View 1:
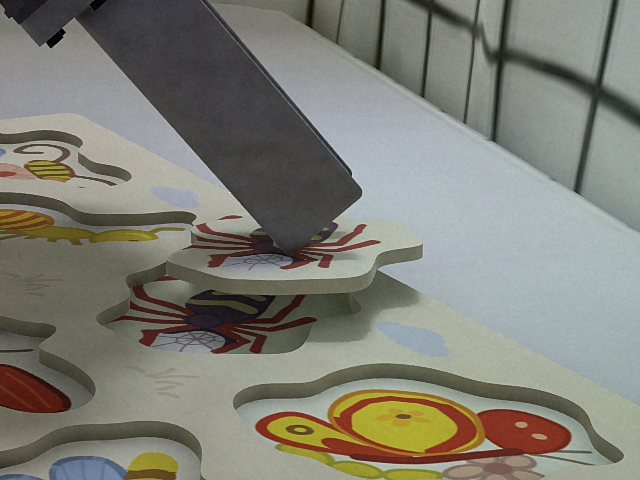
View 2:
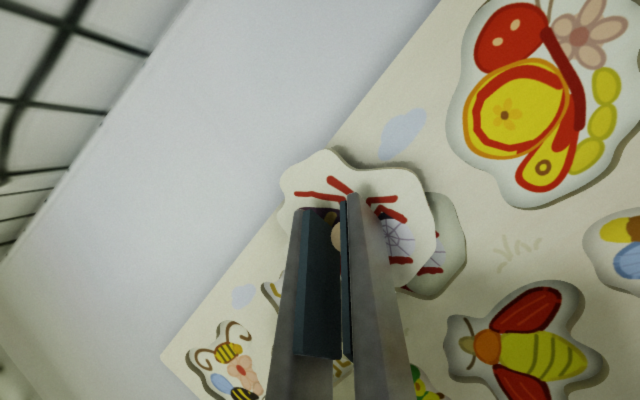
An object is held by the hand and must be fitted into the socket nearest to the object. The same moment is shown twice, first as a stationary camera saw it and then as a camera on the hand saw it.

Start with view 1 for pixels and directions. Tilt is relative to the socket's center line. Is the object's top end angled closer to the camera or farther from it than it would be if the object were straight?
It's angled farther from the camera.
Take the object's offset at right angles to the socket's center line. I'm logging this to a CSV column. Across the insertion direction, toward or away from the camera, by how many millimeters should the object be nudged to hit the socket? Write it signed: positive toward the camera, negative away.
9.5
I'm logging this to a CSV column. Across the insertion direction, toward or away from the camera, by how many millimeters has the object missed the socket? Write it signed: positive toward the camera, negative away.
-9.5
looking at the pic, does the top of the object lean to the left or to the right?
left
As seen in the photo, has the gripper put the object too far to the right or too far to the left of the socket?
It has put it too far to the right.
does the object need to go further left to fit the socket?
yes
